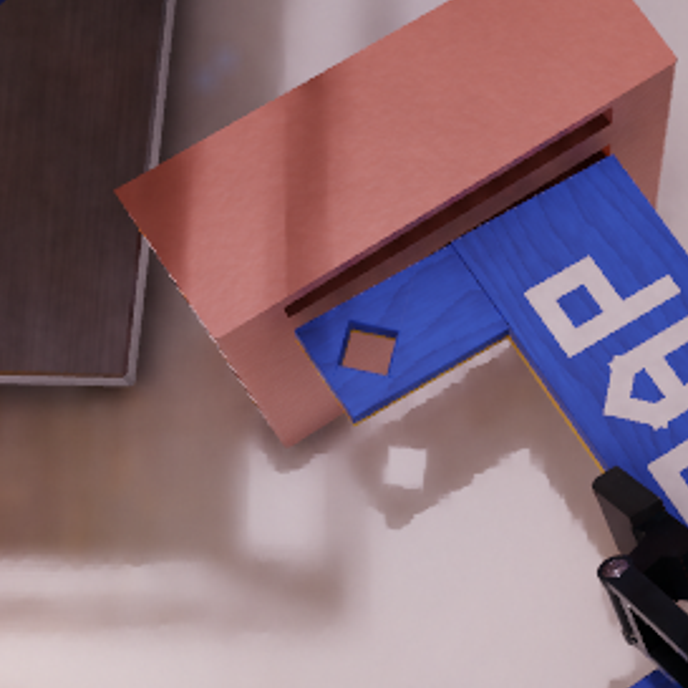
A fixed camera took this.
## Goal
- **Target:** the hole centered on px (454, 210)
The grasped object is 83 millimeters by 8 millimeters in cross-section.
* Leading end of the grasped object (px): (459, 244)
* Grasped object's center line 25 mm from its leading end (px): (520, 331)
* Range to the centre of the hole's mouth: 38.9 cm
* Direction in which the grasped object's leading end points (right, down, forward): [-0.59, -0.78, 0.20]
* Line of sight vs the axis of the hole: 70 degrees
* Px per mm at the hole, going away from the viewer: 1.5
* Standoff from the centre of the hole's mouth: 3.8 mm
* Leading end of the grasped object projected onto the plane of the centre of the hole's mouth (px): (450, 231)
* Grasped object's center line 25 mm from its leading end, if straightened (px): (522, 331)

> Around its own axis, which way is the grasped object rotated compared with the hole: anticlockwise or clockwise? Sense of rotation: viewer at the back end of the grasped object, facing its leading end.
Clockwise

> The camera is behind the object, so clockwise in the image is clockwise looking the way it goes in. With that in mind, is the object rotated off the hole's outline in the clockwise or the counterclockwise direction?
It's rotated off in the clockwise direction.

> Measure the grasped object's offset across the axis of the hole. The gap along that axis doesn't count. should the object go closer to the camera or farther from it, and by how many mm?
closer to the camera, 9.4 mm

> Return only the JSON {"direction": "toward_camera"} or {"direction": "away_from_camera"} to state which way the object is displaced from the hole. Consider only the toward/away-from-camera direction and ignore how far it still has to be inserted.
{"direction": "away_from_camera"}

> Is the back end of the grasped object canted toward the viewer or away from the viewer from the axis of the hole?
Toward
